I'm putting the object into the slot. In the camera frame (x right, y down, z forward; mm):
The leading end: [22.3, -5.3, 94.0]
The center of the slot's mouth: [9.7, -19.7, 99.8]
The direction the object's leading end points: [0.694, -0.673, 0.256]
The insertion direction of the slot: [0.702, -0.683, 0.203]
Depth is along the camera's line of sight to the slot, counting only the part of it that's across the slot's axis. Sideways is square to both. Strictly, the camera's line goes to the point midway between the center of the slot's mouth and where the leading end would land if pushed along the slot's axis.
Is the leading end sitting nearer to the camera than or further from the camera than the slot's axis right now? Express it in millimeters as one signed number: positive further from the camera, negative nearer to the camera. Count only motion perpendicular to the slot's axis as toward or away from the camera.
-4.9
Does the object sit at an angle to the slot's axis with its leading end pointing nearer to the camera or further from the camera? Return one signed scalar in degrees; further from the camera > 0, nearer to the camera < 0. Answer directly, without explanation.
3
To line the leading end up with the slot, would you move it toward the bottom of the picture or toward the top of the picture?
up
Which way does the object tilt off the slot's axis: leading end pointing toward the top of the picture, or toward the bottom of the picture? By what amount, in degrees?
0°
